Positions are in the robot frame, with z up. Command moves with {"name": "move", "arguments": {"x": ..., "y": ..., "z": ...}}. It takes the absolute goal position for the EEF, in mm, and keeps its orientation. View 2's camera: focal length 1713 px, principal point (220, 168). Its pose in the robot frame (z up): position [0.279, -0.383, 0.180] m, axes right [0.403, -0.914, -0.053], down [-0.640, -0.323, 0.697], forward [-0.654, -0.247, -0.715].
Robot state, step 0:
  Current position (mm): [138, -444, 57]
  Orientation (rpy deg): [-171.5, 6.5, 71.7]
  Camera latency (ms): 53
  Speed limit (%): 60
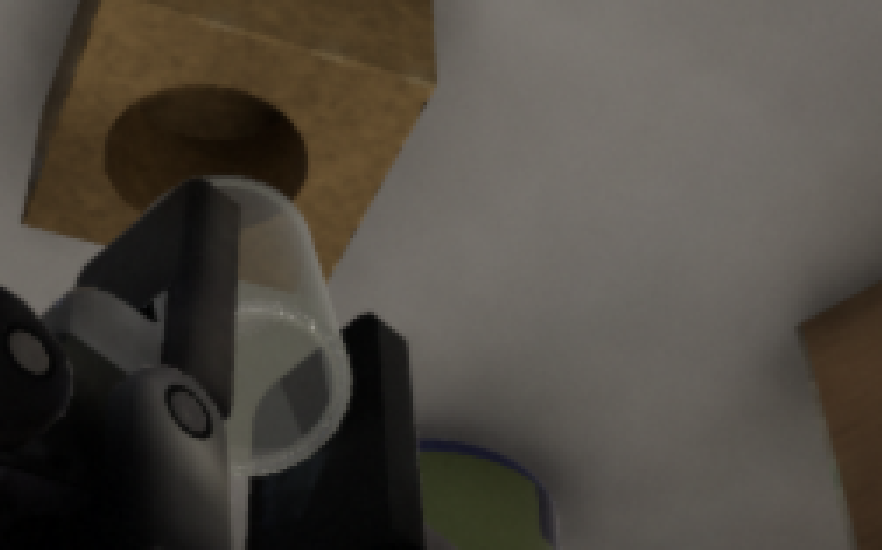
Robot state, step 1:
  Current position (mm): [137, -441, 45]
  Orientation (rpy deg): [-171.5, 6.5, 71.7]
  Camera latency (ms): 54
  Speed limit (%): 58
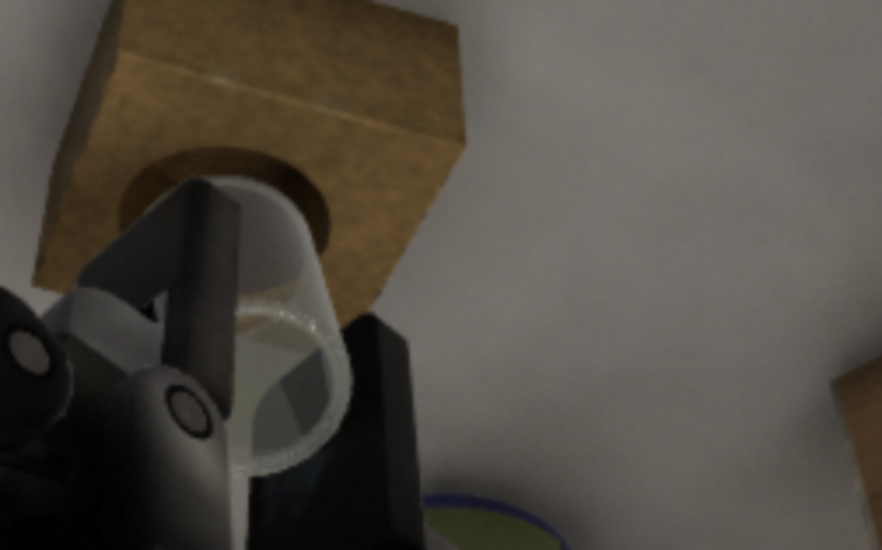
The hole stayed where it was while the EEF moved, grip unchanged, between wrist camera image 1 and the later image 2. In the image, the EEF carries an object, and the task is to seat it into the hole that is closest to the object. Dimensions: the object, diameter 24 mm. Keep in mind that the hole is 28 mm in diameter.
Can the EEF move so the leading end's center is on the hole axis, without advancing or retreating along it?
{"name": "move", "arguments": {"x": 136, "y": -442, "z": 45}}
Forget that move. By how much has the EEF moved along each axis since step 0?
[-1, 3, -12]
